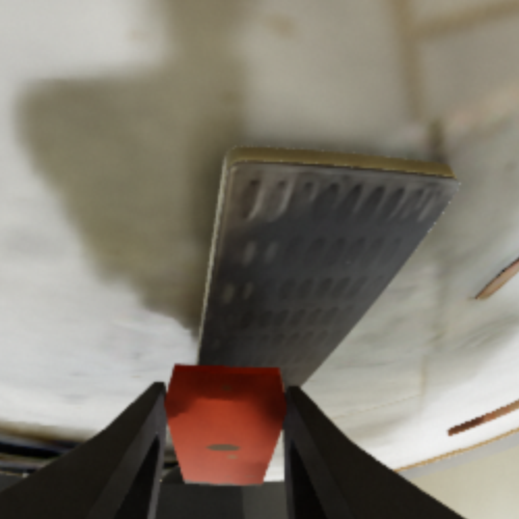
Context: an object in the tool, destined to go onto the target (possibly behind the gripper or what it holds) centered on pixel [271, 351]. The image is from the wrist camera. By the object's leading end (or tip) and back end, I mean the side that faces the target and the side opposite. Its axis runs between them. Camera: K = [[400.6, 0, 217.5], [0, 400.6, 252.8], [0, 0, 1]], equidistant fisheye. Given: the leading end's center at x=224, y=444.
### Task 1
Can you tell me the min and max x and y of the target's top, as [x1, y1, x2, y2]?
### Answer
[189, 160, 466, 412]

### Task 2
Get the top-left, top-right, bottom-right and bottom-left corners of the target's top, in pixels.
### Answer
x=226, y=160, x=466, y=179, x=283, y=406, x=189, y=412

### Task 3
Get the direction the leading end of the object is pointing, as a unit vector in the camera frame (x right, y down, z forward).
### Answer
[0.05, -0.67, 0.74]

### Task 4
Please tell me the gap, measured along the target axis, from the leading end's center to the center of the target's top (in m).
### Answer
0.0293

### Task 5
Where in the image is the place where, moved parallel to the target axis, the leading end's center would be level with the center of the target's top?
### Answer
x=218, y=365

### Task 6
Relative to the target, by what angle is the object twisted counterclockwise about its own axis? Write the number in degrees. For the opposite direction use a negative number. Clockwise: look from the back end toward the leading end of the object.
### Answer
+5.6

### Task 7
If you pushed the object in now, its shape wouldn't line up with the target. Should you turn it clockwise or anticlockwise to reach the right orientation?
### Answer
Turn it clockwise.

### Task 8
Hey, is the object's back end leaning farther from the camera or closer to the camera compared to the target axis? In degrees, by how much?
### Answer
12.5 degrees closer

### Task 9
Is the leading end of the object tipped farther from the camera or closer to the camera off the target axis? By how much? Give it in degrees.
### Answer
12.5 degrees farther

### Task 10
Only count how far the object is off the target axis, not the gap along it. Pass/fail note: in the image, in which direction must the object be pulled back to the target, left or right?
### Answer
Right

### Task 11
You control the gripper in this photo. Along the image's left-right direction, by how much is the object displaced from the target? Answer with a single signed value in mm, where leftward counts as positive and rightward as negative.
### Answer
+19.4 mm

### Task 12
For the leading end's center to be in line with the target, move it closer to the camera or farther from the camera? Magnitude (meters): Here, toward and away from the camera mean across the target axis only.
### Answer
0.0082 m closer

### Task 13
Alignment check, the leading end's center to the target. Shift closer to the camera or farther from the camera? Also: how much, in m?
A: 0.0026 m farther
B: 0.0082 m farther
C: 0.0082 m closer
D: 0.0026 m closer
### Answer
C

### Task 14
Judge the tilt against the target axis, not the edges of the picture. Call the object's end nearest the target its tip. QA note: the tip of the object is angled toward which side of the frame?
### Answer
Right
